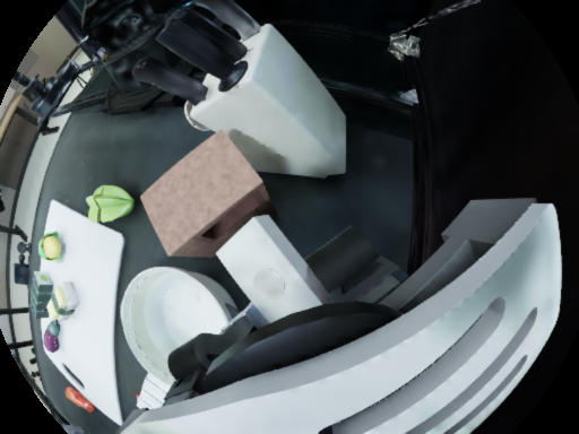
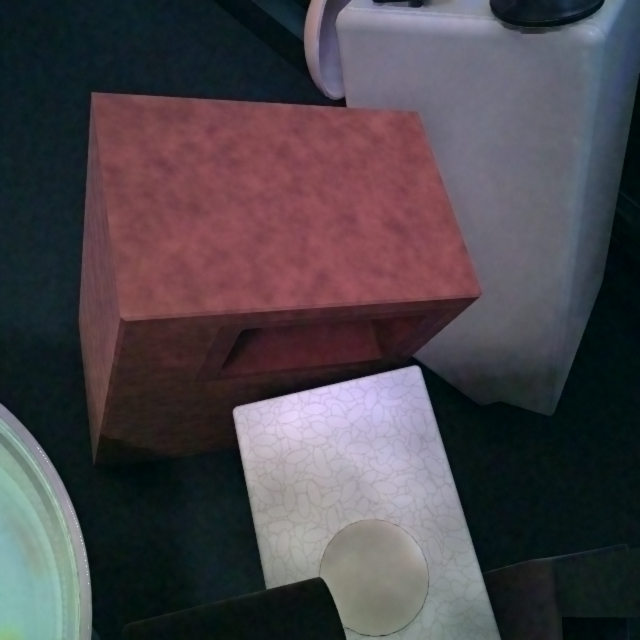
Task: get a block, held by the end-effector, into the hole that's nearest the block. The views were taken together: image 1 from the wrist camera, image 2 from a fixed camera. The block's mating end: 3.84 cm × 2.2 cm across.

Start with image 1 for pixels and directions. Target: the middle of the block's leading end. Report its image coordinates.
[241, 233]

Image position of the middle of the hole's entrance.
[231, 219]

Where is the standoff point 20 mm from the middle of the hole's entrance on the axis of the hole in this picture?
[249, 243]

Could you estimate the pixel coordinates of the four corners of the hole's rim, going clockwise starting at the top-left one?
[200, 236], [253, 195], [259, 204], [214, 239]

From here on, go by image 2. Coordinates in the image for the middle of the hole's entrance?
[320, 346]

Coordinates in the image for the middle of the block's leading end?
[326, 397]

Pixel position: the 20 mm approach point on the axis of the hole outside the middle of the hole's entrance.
[342, 435]

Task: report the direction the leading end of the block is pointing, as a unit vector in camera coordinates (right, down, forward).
[-0.23, -0.91, 0.34]

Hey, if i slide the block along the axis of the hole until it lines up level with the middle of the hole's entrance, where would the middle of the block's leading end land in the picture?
[315, 350]

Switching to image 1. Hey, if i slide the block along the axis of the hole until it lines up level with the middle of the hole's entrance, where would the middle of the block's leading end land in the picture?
[232, 220]

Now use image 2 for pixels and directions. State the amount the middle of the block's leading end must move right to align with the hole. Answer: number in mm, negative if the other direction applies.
+1

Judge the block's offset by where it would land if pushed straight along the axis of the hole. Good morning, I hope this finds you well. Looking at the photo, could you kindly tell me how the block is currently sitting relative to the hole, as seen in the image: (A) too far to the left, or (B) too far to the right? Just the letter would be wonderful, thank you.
A

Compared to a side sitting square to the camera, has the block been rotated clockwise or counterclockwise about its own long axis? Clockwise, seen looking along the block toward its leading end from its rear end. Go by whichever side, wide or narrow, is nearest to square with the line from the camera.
clockwise

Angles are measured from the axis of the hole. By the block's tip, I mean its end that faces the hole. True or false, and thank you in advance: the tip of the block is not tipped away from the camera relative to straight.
True

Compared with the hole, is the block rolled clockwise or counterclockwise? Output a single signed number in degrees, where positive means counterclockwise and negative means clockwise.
+21

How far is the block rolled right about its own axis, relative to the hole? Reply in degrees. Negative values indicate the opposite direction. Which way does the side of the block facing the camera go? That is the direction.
-21

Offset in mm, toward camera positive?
-2 mm

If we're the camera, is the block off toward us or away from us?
away from us

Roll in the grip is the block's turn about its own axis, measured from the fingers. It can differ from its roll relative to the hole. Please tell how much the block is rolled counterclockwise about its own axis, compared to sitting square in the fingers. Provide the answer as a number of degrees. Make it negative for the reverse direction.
+15
